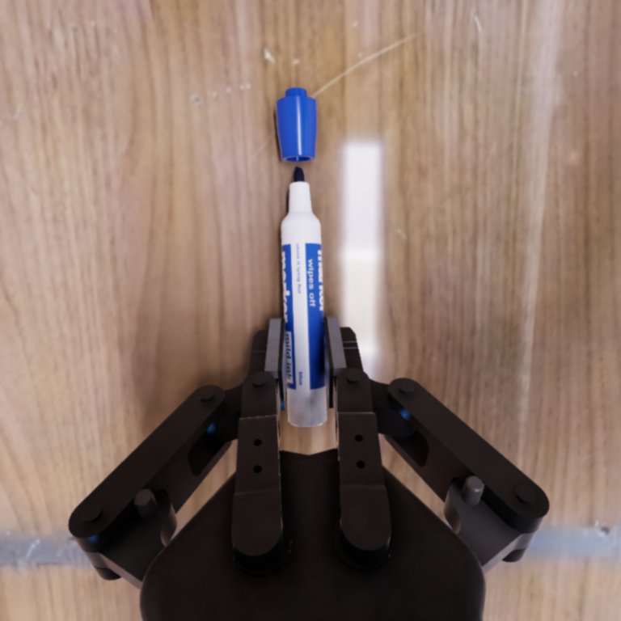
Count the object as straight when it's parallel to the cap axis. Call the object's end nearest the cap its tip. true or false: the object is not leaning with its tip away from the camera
false

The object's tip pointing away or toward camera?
away
